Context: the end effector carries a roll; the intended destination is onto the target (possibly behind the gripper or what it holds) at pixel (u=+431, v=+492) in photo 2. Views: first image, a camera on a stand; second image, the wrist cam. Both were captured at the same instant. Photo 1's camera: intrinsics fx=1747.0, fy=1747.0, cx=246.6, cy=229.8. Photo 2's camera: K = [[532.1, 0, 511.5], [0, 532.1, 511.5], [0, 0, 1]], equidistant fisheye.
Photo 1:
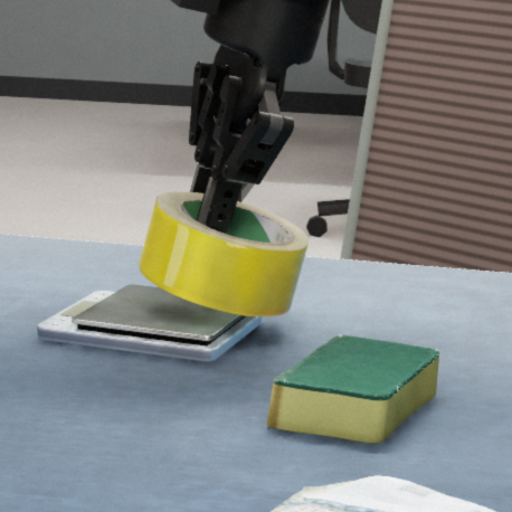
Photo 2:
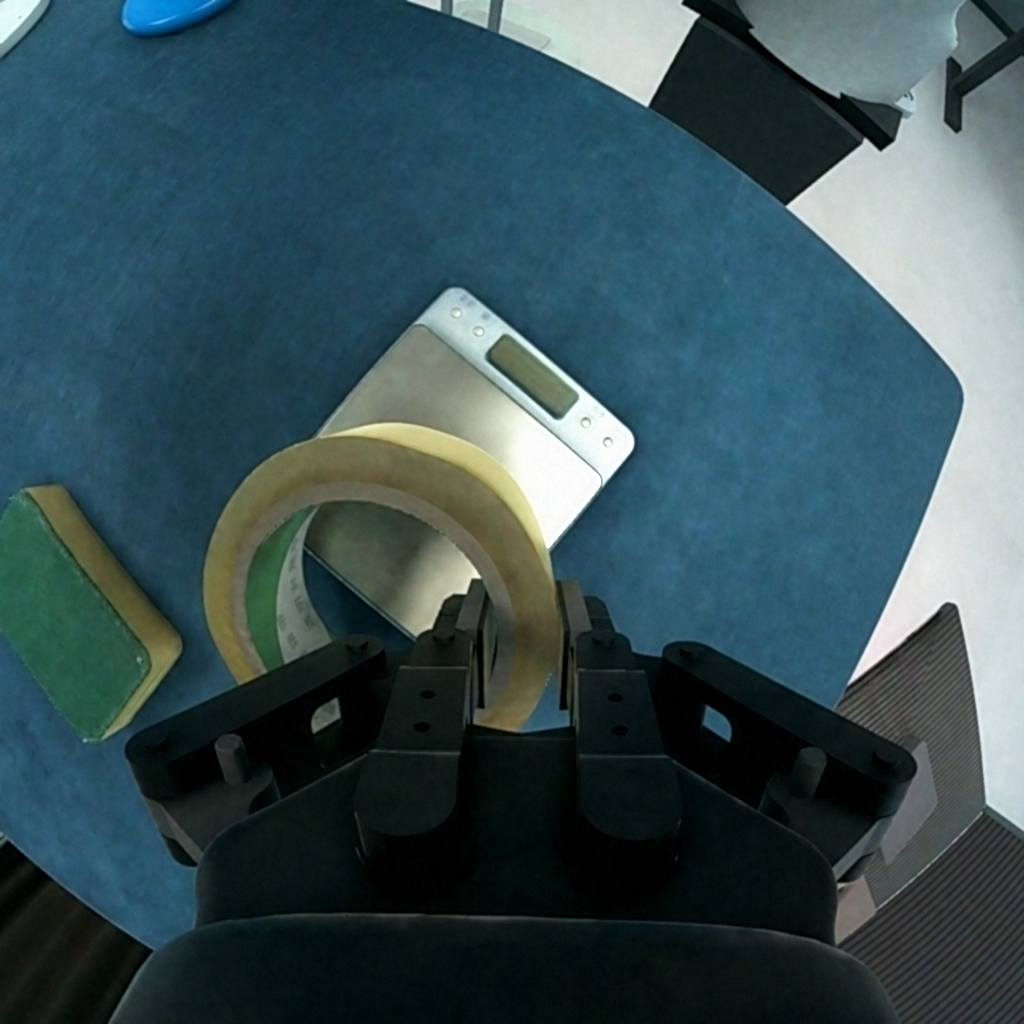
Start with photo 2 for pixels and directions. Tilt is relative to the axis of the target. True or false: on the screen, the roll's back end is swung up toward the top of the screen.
False

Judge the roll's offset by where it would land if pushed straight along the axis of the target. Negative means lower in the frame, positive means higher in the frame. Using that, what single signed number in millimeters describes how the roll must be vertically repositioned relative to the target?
+29.2 mm

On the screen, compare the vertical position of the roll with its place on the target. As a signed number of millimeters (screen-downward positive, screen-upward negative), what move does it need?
-29.2 mm

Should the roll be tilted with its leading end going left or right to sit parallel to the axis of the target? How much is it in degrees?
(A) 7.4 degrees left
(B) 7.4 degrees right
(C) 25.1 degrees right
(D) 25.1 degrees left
A
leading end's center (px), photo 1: [215, 285]
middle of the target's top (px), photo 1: [167, 308]
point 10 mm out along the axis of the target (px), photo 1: [168, 294]
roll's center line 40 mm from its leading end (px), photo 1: [231, 229]
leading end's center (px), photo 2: [399, 574]
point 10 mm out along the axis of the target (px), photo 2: [430, 491]
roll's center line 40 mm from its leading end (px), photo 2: [368, 622]
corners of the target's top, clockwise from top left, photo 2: [417, 316], [609, 479], [450, 668], [257, 506]
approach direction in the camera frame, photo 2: [-0.11, -0.02, 0.99]
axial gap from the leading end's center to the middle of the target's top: 17.0 mm
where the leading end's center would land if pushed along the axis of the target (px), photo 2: [403, 568]
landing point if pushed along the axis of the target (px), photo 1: [214, 309]
